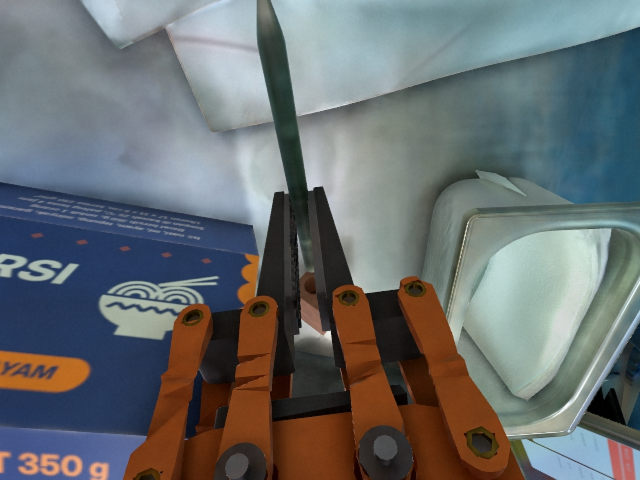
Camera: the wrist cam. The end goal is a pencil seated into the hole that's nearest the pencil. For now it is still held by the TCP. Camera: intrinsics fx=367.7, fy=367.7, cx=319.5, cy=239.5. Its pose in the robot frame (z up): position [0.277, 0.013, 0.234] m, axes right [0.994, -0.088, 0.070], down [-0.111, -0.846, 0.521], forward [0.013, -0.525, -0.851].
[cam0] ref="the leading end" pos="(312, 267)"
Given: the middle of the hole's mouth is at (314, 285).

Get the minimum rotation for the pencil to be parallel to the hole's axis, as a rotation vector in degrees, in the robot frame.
[-4, 0, -1]
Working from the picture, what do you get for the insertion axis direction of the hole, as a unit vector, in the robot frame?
[0.00, -0.95, -0.31]
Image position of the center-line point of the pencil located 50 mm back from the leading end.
(301, 209)
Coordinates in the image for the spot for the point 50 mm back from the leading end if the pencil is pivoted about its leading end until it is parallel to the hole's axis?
(303, 204)
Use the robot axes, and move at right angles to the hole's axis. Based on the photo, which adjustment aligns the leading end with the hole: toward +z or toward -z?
-z
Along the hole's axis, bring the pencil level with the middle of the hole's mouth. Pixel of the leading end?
(315, 294)
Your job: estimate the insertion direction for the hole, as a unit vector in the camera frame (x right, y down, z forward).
[0.06, 0.64, 0.76]
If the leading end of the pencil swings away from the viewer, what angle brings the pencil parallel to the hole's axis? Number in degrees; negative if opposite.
-4
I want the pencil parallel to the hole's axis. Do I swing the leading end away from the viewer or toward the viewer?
Toward
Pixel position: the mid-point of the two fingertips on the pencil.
(301, 212)
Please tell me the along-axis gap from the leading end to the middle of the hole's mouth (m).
0.030 m
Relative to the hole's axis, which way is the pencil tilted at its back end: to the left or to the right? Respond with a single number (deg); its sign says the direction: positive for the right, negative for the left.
-1
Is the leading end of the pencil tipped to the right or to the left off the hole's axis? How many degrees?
Right, 1°
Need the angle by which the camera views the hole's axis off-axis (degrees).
33°
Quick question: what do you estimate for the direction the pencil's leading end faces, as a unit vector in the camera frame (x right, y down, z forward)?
[0.08, 0.59, 0.81]
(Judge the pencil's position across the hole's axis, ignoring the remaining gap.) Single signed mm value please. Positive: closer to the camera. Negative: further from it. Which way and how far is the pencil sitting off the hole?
7
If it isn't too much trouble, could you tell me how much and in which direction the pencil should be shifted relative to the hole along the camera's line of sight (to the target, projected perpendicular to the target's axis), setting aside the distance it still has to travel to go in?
7 mm away from the camera
